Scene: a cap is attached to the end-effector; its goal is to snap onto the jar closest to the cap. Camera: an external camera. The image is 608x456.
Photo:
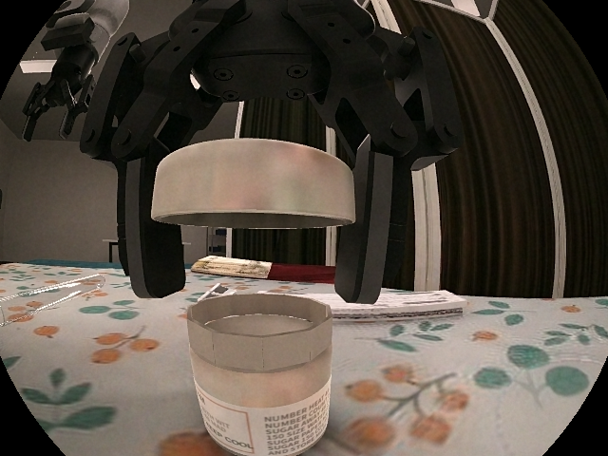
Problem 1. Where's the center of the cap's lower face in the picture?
(253, 223)
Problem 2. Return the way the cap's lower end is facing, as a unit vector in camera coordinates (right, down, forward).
[0.00, 1.00, -0.06]
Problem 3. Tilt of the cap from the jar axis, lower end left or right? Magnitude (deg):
0°
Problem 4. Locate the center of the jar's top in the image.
(259, 308)
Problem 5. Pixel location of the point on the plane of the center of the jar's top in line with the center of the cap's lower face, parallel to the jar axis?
(253, 319)
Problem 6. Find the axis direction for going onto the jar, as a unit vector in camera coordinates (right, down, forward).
[-0.01, 1.00, -0.07]
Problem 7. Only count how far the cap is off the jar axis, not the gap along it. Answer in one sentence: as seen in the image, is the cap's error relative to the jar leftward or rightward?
Its error is leftward.
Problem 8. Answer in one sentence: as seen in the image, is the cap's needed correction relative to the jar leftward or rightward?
Its needed correction is rightward.
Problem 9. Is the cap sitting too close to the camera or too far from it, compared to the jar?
Too close
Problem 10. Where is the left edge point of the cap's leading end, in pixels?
(160, 222)
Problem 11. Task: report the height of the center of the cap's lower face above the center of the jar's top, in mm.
27 mm
